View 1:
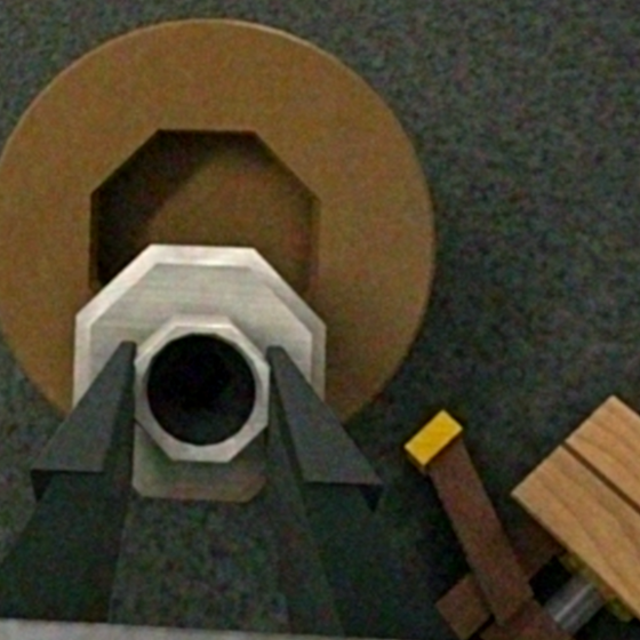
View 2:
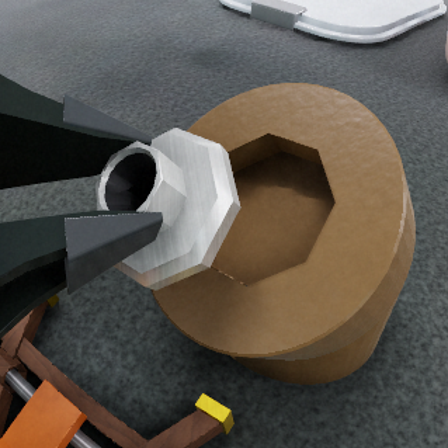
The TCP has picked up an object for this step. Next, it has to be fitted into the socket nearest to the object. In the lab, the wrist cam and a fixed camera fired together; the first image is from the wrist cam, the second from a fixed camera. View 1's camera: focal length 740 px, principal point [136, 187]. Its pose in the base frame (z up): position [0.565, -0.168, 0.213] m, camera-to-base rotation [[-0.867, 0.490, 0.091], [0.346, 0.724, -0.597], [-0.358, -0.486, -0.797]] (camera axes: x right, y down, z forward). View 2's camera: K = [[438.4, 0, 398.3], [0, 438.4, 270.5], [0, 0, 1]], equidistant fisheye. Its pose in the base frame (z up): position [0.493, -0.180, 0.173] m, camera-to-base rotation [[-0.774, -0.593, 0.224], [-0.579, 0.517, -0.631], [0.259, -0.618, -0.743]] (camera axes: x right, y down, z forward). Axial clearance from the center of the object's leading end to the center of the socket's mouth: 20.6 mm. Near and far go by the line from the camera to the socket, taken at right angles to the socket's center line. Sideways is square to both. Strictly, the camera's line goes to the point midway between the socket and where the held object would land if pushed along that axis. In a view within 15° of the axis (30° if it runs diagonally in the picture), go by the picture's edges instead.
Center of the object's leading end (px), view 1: [197, 365]
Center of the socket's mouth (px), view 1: [202, 244]
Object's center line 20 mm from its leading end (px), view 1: [200, 389]
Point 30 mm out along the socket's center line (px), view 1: [200, 258]
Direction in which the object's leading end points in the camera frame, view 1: [0.05, 0.05, 1.00]
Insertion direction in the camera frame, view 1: [0.10, -0.01, 1.00]
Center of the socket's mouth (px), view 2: [256, 204]
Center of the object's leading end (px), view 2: [168, 209]
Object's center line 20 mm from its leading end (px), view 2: [132, 185]
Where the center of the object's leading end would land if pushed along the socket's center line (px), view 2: [202, 229]
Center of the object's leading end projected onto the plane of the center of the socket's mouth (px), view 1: [198, 342]

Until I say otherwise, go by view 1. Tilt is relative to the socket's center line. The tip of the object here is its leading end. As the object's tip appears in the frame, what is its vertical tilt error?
Tip tilted down

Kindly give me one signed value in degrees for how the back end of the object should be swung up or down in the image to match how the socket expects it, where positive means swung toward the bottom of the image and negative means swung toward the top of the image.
+3°

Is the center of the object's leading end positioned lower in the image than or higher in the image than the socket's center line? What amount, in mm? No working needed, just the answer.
Lower, 22 mm

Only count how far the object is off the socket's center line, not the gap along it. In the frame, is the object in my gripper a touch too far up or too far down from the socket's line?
down

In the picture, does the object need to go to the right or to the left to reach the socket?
It needs to go to the right.

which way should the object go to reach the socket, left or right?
right

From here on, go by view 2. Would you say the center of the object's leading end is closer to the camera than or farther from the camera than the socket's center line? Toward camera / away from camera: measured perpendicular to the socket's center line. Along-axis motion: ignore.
Farther

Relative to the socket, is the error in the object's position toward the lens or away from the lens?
Away from the lens
